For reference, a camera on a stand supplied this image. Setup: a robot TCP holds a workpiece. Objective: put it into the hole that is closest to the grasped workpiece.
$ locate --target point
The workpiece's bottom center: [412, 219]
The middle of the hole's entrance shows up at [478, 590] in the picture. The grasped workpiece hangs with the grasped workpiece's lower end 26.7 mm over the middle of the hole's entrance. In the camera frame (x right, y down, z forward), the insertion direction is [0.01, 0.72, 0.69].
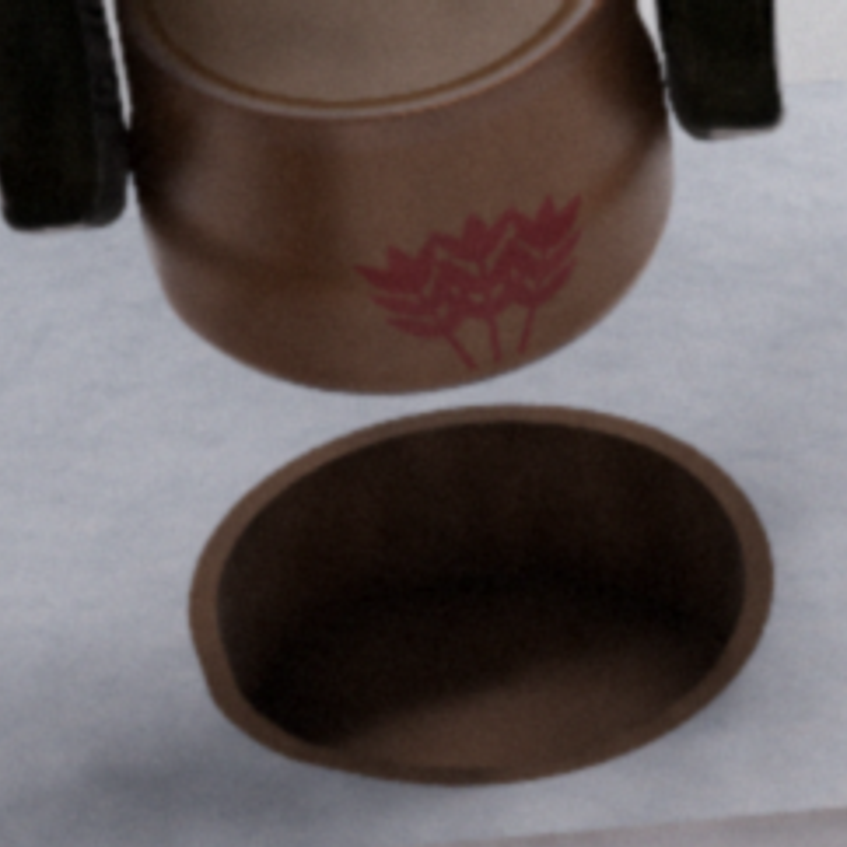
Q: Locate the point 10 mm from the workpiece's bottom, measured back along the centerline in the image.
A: [391, 100]

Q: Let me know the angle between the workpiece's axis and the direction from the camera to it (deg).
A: 48°

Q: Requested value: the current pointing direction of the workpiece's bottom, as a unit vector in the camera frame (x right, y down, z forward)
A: [0.06, 0.66, 0.75]

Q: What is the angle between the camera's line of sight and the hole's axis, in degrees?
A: 50°

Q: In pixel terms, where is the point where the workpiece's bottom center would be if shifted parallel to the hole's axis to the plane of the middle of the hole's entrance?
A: [441, 544]

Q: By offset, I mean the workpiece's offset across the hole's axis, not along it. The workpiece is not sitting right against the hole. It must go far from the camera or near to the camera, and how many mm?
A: Near to the camera, by 5 mm.

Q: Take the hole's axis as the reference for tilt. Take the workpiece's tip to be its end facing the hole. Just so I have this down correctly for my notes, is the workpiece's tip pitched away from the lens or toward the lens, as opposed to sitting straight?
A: Away

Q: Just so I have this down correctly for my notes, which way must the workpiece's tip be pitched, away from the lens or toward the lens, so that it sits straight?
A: Toward

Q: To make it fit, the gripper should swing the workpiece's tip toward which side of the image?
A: Left

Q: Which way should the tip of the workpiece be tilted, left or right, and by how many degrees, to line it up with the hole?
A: Left, 3 degrees
